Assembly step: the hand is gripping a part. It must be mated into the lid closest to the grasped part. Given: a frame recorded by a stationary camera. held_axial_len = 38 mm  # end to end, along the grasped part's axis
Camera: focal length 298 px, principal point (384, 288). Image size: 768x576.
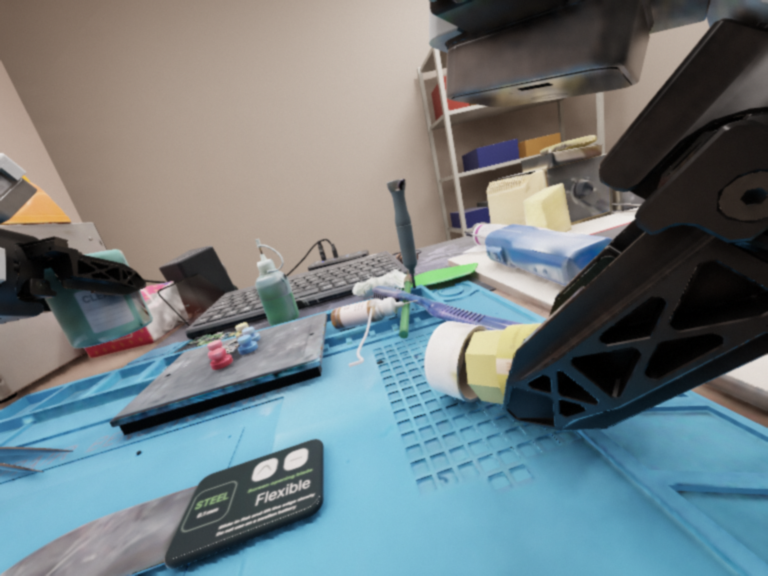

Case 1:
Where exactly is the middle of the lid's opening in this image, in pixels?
(476, 363)
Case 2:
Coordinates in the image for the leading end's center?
(485, 364)
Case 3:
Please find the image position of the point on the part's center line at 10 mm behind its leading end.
(507, 365)
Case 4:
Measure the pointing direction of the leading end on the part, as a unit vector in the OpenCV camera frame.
[-0.65, 0.14, 0.75]
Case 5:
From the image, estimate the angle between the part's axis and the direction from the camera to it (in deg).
59 degrees
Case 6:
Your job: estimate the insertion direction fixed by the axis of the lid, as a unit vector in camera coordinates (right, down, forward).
[-0.71, -0.06, 0.71]
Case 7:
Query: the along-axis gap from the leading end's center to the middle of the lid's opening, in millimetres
5.1 mm
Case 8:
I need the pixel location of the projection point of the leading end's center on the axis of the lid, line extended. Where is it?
(487, 366)
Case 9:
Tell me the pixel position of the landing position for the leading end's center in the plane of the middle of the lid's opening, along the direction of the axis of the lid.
(474, 361)
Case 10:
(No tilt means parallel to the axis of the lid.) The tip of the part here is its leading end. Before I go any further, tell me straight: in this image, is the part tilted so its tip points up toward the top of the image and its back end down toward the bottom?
No
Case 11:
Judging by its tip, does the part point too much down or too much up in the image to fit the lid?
down
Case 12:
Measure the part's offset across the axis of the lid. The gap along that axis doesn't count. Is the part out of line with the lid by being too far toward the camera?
Yes
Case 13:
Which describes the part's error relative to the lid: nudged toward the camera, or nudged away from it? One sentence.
It's nudged toward the camera.
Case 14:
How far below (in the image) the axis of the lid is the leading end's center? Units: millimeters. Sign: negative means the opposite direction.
-0.7
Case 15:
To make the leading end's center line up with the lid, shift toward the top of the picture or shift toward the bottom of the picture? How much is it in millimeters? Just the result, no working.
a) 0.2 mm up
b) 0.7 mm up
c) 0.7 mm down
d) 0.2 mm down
c
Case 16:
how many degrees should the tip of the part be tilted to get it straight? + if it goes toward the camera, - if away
+7°
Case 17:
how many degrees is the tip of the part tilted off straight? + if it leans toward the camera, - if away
-7°
